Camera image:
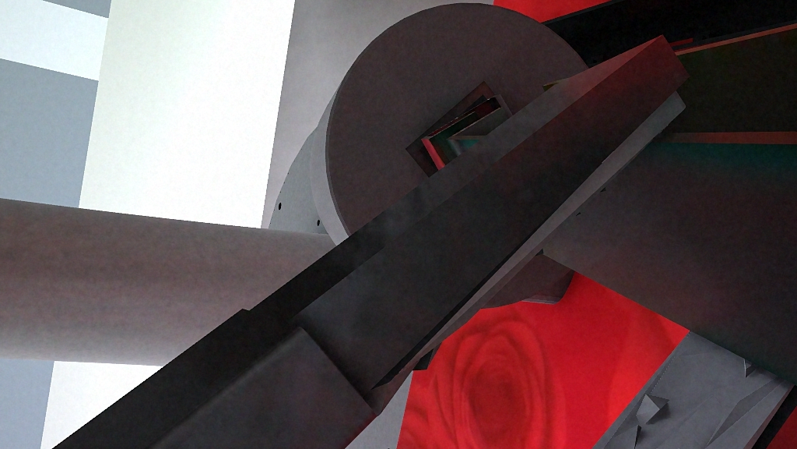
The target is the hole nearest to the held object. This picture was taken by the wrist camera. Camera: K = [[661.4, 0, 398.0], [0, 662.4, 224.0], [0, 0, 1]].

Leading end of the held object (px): [478, 154]
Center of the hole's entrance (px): [478, 155]
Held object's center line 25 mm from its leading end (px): [503, 157]
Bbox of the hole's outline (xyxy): [419, 94, 536, 217]
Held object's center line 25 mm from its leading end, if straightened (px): [512, 144]
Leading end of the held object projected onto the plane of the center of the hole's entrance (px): [473, 156]
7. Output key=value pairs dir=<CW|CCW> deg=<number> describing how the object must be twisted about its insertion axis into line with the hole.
dir=CCW deg=10
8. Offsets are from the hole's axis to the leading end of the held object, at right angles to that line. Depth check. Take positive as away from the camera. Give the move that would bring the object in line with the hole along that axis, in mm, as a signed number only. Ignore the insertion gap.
+1.6
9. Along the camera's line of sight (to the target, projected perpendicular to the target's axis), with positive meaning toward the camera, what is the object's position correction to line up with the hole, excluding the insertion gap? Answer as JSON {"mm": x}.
{"mm": -1.6}
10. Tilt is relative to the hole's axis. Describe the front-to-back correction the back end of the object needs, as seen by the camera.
Leaning away from the camera
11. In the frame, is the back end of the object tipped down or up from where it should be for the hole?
down
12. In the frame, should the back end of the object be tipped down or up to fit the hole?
up
